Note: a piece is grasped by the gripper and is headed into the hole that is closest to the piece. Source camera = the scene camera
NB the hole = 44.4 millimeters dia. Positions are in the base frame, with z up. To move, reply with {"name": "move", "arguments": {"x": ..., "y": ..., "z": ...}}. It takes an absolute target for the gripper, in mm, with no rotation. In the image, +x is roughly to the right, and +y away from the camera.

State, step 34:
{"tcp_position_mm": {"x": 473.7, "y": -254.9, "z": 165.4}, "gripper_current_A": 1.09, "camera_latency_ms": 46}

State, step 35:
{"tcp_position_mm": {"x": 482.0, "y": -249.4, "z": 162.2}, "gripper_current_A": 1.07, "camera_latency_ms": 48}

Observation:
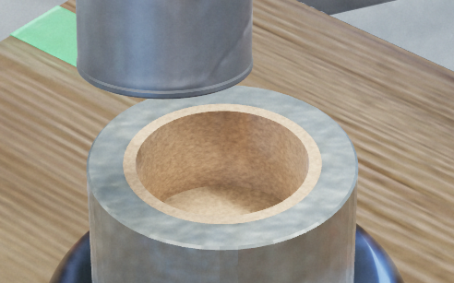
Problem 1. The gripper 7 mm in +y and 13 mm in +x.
{"name": "move", "arguments": {"x": 495.0, "y": -242.4, "z": 162.2}}
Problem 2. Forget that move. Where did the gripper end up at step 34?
{"x": 473.7, "y": -254.9, "z": 165.4}
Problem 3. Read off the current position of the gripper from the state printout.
{"x": 482.0, "y": -249.4, "z": 162.2}
